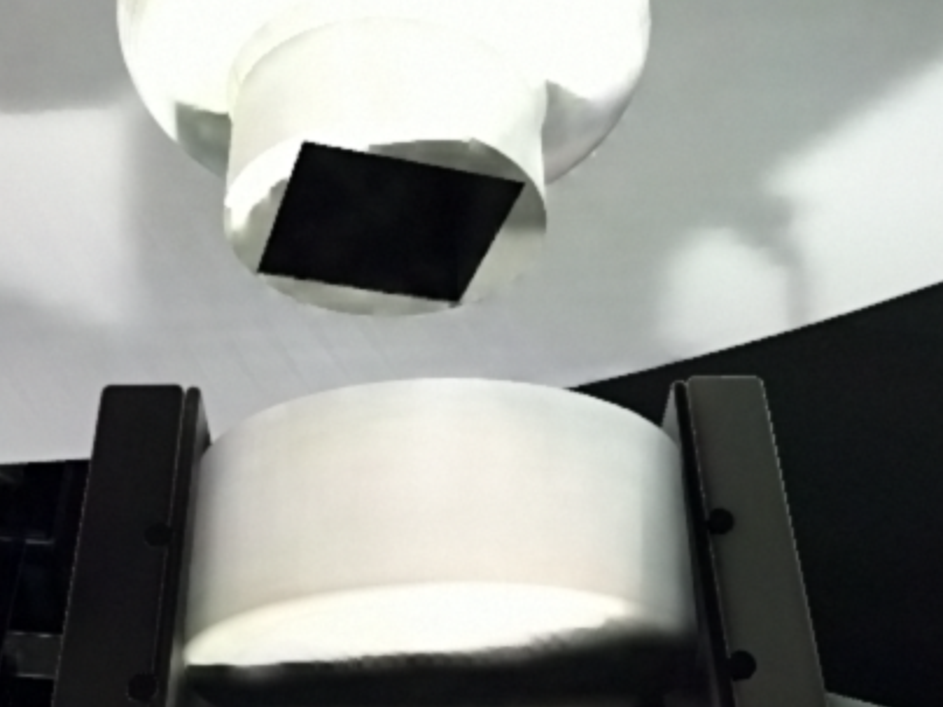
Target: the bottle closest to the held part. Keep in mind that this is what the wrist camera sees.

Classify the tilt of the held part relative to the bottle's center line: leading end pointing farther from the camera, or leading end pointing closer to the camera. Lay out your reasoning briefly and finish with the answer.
If it were straight, the held part would be seen about 63° from end-on
It's seen about 68° from end-on
Its tail end leans 68 - 63 = 5° farther from the camera, so its leading end points closer to the camera
Answer: closer

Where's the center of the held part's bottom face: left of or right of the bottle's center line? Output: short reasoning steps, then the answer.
Leading end at (444, 487), bottle at (387, 227)
Gap along the axis ≈ 29.7 mm
Pushed straight on, it lands at (439, 201)
Its miss has a component of 52.4 px right
Scale that way ≈ 10.57 px/mm
Offset = 52.4 / 10.57 = 5.0 mm
Answer: right

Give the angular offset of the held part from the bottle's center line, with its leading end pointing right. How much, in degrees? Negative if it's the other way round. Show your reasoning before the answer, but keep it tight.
Leading end at (444, 487)
10 mm back along its center line: (444, 608)
If it were straight, that would be at (446, 604)
The difference has a component of 1.7 px left
At about 12.98 px/mm, that's 1.7 / 12.98 = 0.1 mm
Its tail end leans asin(0.1 / 10) = 1° that way, so its leading end points right
Answer: 1

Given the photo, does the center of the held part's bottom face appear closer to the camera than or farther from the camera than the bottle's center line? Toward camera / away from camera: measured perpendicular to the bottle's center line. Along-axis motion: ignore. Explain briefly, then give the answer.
Leading end at (444, 487), bottle at (387, 227)
Gap along the axis ≈ 29.7 mm
Pushed straight on, it lands at (439, 201)
Its miss has a component of 26.2 px closer to the camera
Scale that way ≈ 6.45 px/mm
Offset = 26.2 / 6.45 = 4.1 mm
Answer: closer

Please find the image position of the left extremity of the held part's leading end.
(199, 489)

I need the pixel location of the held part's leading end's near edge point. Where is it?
(448, 378)

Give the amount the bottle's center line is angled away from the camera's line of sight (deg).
53

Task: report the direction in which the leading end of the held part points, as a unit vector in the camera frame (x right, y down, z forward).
[-0.04, -0.84, 0.53]
